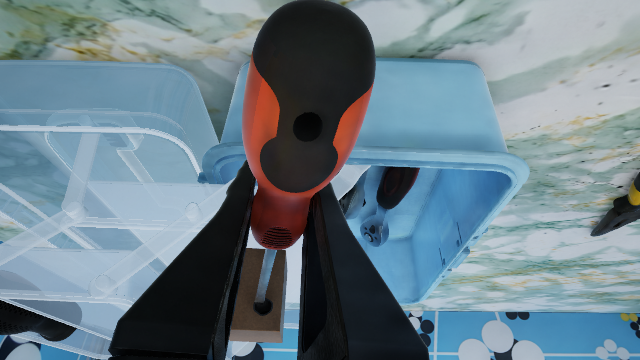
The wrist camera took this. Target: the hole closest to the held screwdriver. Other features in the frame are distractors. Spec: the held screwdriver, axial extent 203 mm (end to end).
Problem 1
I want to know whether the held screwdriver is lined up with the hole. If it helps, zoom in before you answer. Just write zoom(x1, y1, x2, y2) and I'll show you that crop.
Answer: zoom(220, 250, 320, 350)
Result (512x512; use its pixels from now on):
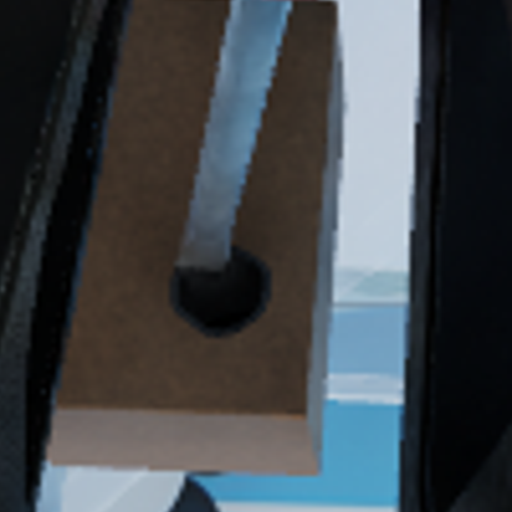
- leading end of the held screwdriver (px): (197,275)
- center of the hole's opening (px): (221,287)
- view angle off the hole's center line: 14°
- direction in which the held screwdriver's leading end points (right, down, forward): [-0.19, 0.55, 0.81]
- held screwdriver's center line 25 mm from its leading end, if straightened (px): (177,220)
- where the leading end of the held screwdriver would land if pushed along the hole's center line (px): (199,281)

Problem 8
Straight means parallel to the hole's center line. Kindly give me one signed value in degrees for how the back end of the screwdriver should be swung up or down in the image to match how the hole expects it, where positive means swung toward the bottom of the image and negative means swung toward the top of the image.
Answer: +4°

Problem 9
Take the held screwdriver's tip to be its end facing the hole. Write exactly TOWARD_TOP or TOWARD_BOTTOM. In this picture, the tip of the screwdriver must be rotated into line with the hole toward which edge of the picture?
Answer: TOWARD_TOP

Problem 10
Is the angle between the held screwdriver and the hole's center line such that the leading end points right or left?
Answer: left

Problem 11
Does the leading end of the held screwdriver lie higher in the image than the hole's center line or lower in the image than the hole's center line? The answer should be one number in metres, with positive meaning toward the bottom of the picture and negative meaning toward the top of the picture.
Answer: -0.001
